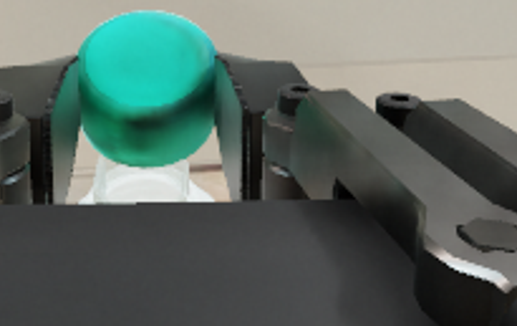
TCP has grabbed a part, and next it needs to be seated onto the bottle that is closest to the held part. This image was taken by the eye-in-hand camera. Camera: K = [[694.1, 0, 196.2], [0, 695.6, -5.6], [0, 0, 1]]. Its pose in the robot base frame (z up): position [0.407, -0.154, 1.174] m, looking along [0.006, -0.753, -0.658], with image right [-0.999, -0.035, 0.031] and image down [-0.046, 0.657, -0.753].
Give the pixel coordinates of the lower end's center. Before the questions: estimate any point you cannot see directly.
(148, 110)
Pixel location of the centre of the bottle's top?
(141, 176)
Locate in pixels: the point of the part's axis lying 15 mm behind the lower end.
(147, 65)
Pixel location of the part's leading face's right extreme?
(216, 107)
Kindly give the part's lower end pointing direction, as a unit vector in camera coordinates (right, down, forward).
[-0.04, 0.73, 0.68]
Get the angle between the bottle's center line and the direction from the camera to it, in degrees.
34 degrees
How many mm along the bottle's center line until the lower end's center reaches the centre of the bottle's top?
29 mm
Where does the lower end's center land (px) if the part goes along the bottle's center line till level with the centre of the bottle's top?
(149, 185)
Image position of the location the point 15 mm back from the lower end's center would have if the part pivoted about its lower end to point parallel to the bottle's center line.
(147, 63)
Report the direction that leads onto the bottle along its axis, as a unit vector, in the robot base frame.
[0.00, 0.00, -1.00]
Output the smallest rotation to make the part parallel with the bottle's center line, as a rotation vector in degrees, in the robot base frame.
[2, 1, 0]
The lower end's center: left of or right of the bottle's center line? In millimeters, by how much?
Right, 2 mm
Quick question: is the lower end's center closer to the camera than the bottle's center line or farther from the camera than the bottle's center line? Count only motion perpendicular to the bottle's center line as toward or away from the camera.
Closer
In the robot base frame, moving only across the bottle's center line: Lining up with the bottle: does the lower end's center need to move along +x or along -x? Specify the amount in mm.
+x, 2 mm
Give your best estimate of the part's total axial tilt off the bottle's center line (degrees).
2 degrees
